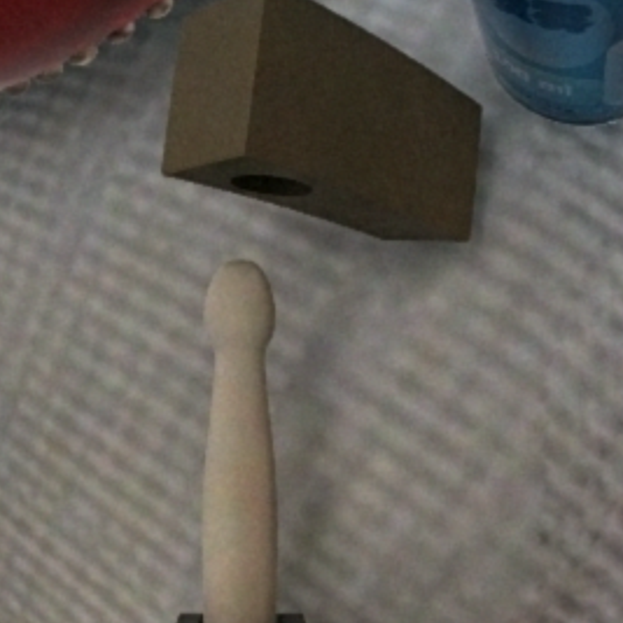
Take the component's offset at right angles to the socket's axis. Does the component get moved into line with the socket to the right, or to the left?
right
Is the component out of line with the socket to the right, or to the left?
left
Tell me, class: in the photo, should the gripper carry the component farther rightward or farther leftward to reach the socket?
It should carry it farther rightward.
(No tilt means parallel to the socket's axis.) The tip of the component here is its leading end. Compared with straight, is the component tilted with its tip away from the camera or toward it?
It's tilted with its tip toward the camera.
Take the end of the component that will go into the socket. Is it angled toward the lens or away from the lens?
Toward the lens
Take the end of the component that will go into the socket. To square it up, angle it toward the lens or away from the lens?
Away from the lens
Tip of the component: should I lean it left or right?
Right.
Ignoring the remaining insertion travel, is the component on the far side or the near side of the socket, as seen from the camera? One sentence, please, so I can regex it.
It is on the far side.
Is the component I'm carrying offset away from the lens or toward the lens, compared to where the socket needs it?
It's offset away from the lens.
